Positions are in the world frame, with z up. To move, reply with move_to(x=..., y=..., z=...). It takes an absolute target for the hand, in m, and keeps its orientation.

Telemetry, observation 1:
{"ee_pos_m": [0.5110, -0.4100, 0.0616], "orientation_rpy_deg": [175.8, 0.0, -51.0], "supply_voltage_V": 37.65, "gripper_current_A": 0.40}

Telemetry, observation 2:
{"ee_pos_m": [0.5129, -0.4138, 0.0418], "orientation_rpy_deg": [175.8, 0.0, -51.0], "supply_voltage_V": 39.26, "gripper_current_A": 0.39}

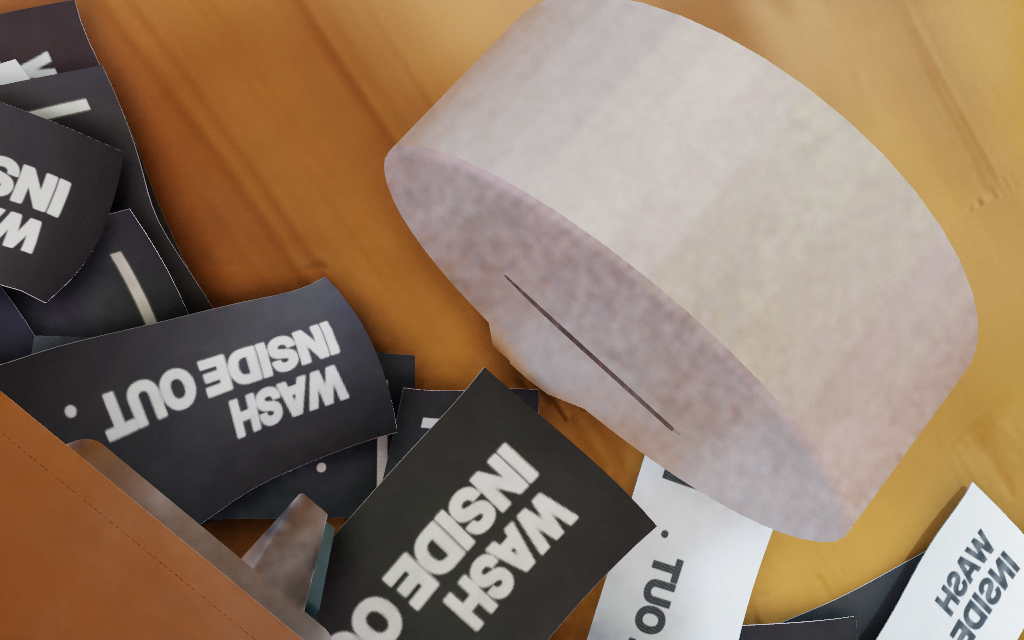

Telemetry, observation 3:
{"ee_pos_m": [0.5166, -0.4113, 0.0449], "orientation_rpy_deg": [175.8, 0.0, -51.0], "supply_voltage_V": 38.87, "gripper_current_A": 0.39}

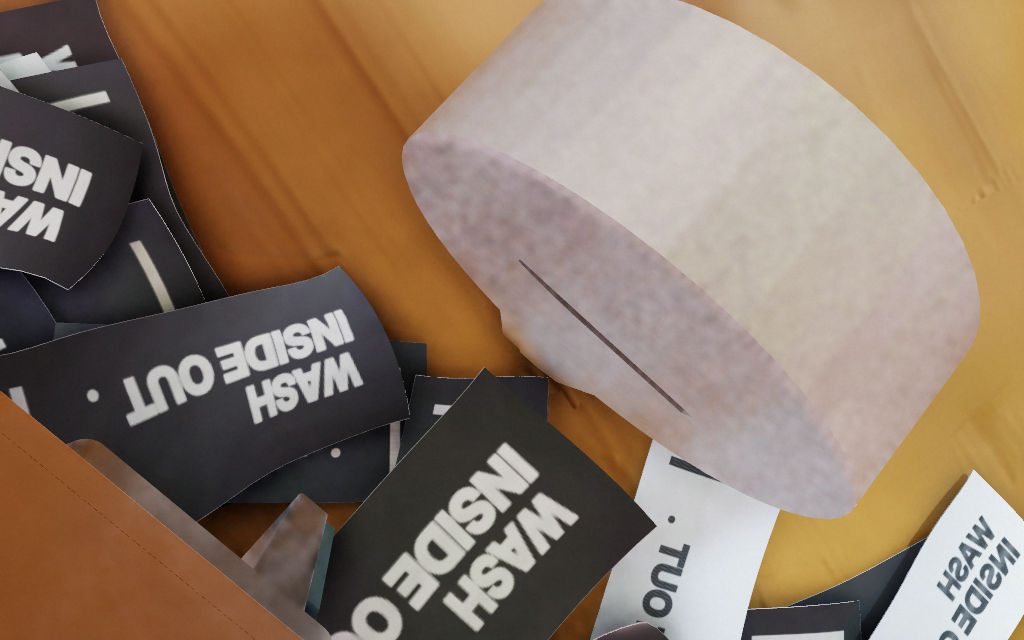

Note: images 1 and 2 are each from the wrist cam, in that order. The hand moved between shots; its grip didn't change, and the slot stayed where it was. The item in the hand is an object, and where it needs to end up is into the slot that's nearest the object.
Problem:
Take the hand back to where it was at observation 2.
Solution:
move_to(x=0.5129, y=-0.4138, z=0.0418)
